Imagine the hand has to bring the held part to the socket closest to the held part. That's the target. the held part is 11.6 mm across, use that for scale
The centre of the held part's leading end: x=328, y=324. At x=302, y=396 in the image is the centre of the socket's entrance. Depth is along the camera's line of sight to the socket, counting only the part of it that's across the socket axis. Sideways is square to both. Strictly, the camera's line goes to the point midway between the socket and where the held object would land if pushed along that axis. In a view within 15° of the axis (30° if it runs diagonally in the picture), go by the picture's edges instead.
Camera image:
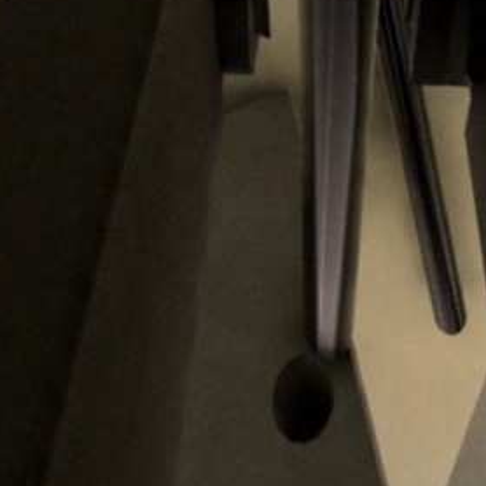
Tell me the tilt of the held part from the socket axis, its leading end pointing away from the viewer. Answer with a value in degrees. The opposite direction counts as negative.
14
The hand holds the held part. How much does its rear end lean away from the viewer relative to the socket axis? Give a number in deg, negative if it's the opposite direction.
-14
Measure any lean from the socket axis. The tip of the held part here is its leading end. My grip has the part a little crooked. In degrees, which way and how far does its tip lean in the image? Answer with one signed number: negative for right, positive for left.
6°
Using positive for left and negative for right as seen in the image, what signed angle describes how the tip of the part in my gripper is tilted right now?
6°
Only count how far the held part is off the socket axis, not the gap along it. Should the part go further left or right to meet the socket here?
left
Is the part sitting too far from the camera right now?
Yes
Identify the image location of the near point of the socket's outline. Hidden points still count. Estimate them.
x=315, y=438
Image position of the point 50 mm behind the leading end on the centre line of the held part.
x=331, y=233
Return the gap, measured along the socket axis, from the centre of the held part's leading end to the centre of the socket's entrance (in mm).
1.8 mm
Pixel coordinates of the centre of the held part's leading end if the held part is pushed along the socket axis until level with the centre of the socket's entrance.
x=329, y=328
